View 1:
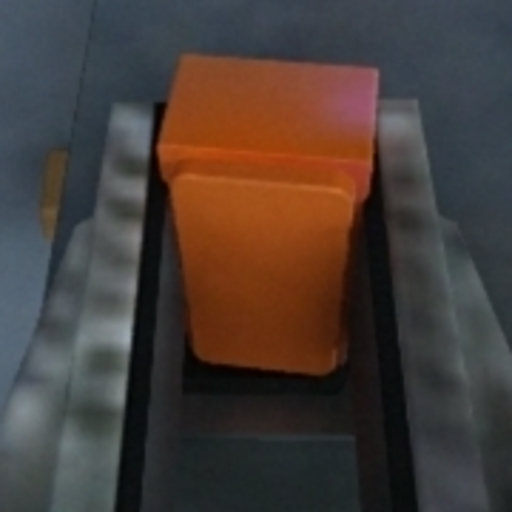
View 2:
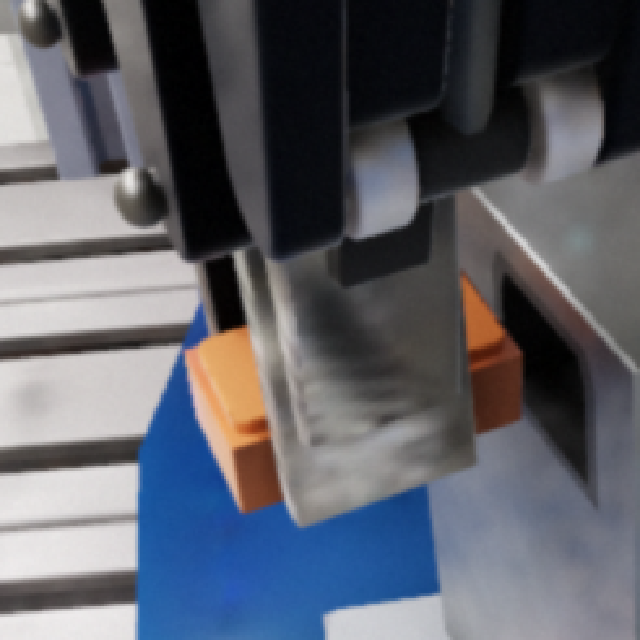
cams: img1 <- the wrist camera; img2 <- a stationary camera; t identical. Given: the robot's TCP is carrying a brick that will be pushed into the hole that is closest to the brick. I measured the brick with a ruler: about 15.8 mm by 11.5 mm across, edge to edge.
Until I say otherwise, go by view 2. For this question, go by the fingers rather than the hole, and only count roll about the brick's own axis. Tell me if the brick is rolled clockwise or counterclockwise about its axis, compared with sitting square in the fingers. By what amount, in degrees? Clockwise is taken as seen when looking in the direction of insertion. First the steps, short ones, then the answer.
Across its leading end, its midline runs from (461, 292) to (524, 381)
Square in the fingers, that would run from (462, 299) to (524, 374)
So it's rolled about 7° clockwise
=> clockwise, 7°
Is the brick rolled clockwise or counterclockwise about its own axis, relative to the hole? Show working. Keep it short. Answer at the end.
Across its leading end, its midline runs from (461, 292) to (524, 381)
Matched to the hole, that would run from (462, 299) to (524, 374)
So it's rolled about 7° clockwise
=> clockwise
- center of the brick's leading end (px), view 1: (270, 323)
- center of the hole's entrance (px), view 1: (234, 307)
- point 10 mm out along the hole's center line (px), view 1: (232, 256)
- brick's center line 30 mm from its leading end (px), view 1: (268, 130)
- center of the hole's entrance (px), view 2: (542, 374)
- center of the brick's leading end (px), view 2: (492, 335)
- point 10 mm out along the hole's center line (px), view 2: (458, 401)
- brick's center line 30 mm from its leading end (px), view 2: (227, 420)
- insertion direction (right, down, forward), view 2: [0.91, -0.31, 0.27]
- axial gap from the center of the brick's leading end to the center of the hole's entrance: 4.1 mm
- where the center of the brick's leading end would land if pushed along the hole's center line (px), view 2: (526, 324)
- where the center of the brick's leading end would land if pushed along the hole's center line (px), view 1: (269, 342)
